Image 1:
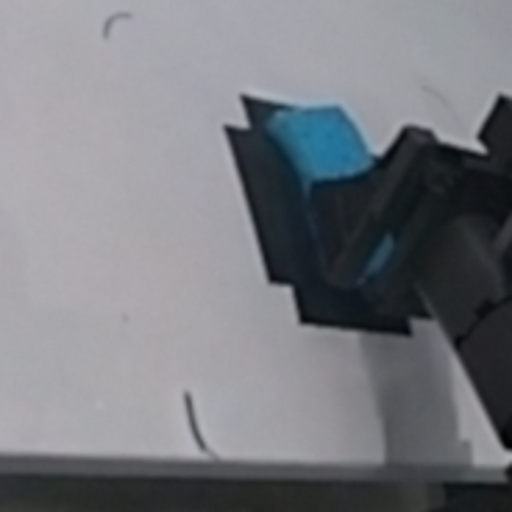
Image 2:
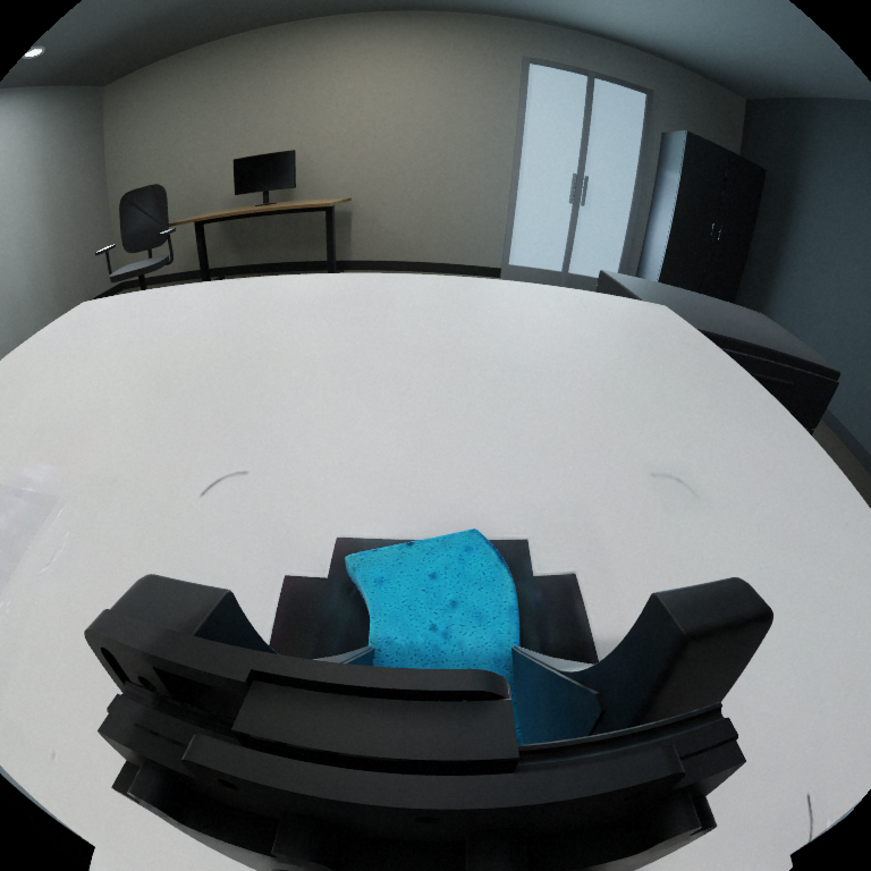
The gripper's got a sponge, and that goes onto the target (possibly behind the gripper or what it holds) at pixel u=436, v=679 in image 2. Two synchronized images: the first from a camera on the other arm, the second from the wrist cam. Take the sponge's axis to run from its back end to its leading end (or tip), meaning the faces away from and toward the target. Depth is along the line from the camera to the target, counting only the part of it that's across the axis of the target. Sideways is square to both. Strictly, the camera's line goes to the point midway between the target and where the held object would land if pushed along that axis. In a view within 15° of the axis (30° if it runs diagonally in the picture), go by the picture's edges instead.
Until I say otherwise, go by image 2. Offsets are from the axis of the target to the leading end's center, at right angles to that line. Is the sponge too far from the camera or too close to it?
Too far from the camera, by 8.5 mm.
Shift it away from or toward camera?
Toward
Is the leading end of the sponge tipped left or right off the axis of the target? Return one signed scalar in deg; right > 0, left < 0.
0
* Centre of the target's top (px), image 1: x=333, y=213
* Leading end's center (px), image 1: x=333, y=199
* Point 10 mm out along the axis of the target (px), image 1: x=343, y=205
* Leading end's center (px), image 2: x=440, y=660
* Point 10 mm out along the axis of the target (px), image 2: x=438, y=673
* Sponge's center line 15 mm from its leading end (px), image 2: x=443, y=649
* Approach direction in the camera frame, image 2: [-0.06, 0.79, 0.61]
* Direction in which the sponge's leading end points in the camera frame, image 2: [-0.07, 0.79, 0.61]
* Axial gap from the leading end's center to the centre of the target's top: 0.21 cm
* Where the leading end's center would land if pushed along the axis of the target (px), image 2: x=440, y=662
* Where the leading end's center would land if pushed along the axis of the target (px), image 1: x=331, y=201
